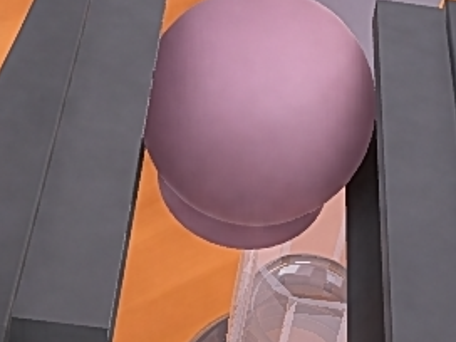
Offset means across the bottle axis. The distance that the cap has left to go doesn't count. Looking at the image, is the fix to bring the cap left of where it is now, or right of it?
The fix is to bring it right.
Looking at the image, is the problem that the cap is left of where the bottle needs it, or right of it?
It's left of it.
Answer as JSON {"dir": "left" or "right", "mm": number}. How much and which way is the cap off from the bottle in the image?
{"dir": "left", "mm": 10.5}
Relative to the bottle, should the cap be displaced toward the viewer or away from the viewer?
Toward the viewer
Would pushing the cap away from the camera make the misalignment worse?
Yes
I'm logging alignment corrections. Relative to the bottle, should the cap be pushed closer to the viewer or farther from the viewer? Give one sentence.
It should be pushed closer to the viewer.
